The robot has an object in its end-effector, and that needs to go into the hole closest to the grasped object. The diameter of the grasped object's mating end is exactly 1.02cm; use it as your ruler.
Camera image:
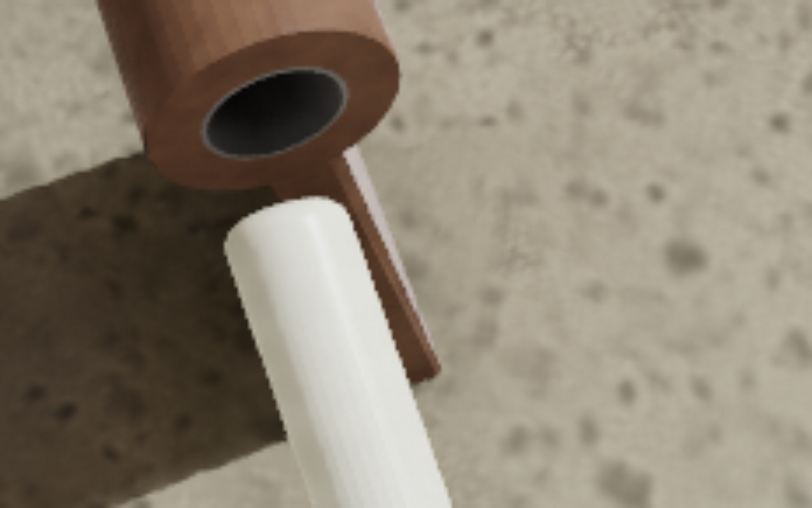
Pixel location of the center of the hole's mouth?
(275, 114)
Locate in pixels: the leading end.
(279, 212)
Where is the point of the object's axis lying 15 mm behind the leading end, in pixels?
(340, 396)
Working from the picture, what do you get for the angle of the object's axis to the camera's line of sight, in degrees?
78
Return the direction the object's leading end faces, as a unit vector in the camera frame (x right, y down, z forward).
[-0.31, -0.95, 0.10]
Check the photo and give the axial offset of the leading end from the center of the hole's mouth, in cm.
1.0
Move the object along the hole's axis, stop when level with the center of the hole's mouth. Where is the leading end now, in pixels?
(242, 107)
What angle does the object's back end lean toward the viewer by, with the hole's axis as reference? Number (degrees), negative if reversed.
-16
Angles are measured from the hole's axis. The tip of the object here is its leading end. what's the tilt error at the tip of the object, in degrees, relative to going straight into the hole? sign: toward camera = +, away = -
+16°
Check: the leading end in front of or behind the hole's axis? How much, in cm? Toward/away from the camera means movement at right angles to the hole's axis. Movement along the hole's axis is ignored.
0.3 cm in front
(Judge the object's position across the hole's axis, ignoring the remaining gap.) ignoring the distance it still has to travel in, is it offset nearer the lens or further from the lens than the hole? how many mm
nearer the lens, 3 mm
